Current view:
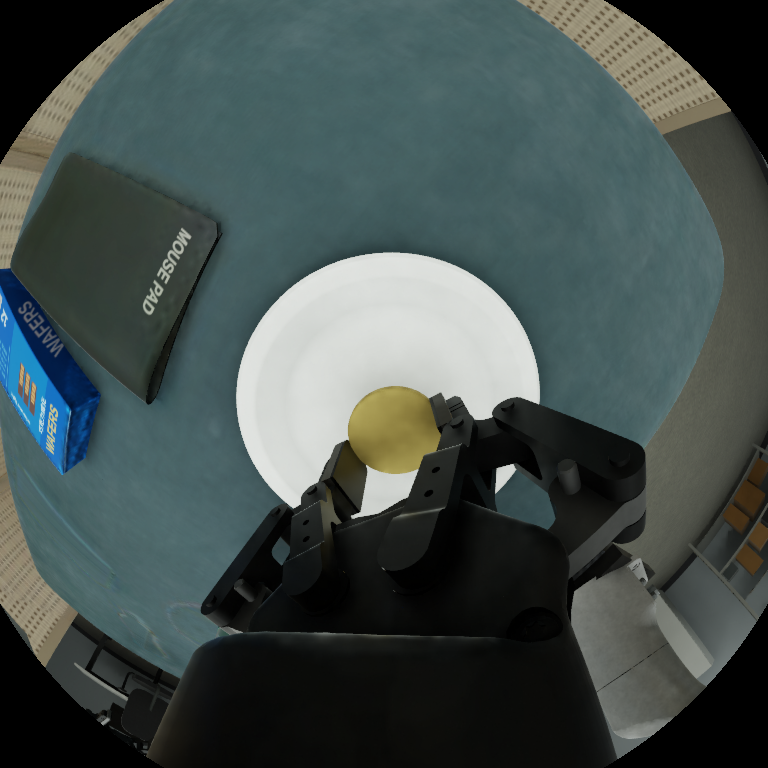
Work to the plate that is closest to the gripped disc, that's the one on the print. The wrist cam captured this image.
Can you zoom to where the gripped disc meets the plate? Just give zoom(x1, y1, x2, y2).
zoom(110, 160, 570, 620)
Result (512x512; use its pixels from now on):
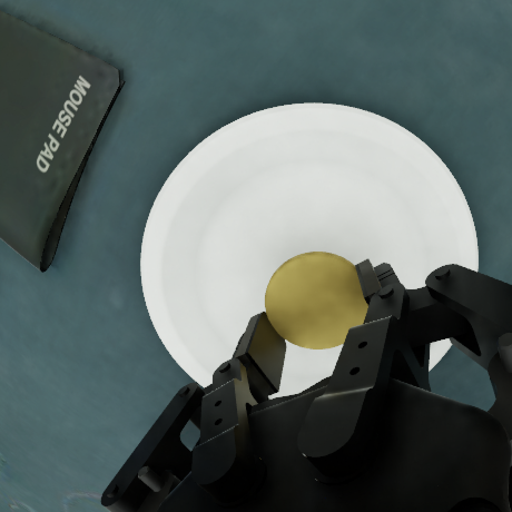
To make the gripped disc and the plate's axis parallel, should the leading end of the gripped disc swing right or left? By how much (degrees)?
Left, 6°
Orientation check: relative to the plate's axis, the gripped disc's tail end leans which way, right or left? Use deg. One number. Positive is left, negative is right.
+6
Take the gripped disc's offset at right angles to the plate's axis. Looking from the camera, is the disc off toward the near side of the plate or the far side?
Near side
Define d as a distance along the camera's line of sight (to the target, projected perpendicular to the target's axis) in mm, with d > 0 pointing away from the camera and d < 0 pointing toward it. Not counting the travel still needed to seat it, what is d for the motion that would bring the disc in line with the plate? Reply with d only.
8.5
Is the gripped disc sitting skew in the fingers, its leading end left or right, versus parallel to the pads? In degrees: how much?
0°
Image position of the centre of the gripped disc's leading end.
[317, 300]
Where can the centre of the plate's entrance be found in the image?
[316, 292]
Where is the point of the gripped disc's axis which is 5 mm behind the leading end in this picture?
[317, 305]
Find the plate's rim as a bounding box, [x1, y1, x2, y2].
[161, 129, 460, 408]
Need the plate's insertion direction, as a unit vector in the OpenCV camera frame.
[-0.05, -0.29, 0.96]
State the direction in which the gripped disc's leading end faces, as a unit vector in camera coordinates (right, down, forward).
[0.05, -0.30, 0.95]
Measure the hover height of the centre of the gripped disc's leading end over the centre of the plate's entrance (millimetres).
28.3 mm
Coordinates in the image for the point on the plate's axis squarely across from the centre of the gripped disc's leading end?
[320, 315]
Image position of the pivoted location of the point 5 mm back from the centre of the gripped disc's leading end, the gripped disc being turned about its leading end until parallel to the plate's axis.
[318, 305]
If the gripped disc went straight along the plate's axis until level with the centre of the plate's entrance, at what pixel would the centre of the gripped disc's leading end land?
[313, 278]
